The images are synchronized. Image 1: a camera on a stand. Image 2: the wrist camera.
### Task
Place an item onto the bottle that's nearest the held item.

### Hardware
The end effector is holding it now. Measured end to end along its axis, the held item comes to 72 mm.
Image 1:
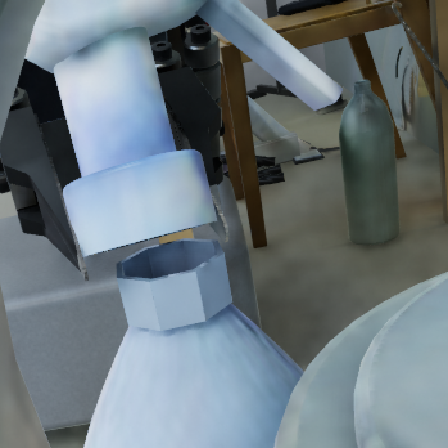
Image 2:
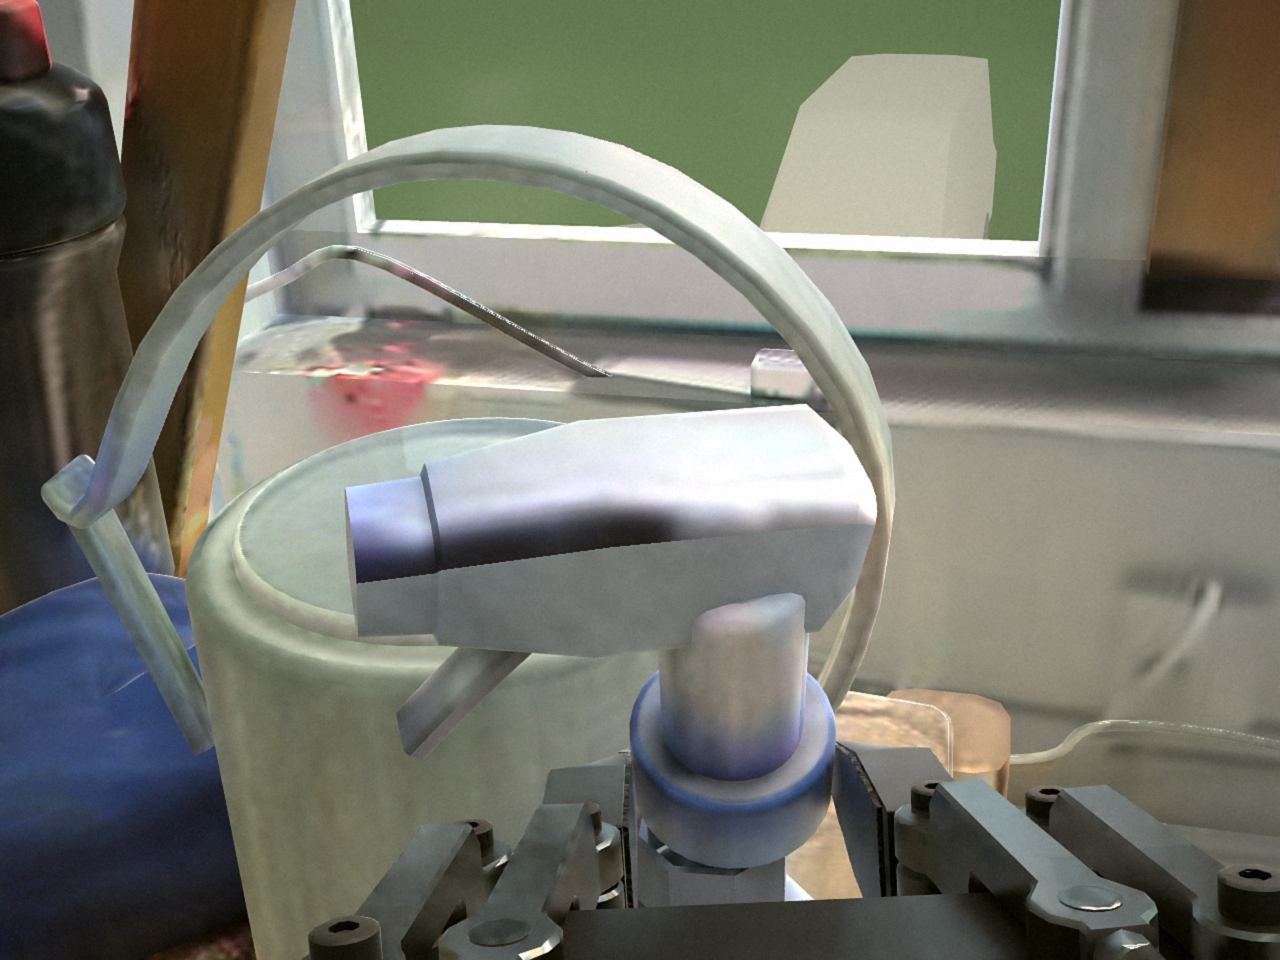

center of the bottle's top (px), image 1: x=168, y=258
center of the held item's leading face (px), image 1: x=148, y=239
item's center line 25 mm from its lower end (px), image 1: x=120, y=129
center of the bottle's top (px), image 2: x=709, y=820
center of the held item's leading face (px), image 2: x=732, y=780
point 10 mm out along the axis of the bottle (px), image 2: x=708, y=771
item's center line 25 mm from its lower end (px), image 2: x=732, y=685
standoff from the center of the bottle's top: 6.4 mm
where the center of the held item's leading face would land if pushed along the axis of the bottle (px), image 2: x=732, y=811
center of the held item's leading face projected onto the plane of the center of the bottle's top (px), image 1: x=154, y=265

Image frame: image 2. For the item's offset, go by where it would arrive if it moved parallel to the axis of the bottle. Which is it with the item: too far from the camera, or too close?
Too far from the camera, 2.4 mm.

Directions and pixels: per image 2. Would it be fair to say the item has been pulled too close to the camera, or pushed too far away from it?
pushed

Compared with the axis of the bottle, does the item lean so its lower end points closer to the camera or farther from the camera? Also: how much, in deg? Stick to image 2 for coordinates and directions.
17 degrees farther

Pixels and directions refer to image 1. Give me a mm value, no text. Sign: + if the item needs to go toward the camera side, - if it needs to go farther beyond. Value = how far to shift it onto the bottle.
-2.7
